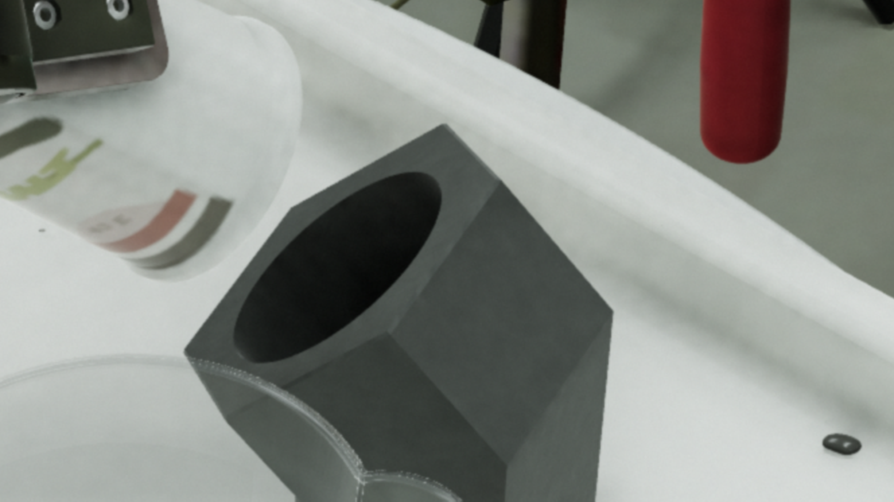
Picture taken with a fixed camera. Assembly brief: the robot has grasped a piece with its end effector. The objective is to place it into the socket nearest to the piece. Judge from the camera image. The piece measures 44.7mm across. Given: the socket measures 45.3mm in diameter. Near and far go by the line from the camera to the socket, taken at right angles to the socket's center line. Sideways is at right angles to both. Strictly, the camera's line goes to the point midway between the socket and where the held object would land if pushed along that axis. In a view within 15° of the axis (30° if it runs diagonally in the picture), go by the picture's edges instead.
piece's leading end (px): [210, 153]
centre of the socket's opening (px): [336, 266]
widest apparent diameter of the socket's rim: 263 px
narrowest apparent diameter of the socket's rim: 101 px
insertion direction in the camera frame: [0.60, 0.69, 0.39]
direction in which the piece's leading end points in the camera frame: [0.71, 0.34, 0.62]
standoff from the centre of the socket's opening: 0.0439 m
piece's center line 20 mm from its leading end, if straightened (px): [130, 63]
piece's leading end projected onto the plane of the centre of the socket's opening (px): [379, 341]

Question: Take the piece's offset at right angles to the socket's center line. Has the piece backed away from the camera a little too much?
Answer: No

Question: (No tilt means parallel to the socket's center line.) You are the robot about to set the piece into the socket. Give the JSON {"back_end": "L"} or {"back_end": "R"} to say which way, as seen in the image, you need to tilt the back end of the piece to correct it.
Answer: {"back_end": "R"}

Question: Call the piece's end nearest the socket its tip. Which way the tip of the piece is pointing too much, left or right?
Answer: It points too much to the right.

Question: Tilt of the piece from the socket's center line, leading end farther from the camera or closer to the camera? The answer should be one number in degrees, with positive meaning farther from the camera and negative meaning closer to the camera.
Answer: 16

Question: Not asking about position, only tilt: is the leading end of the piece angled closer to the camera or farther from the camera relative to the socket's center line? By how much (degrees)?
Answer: farther, 16 degrees
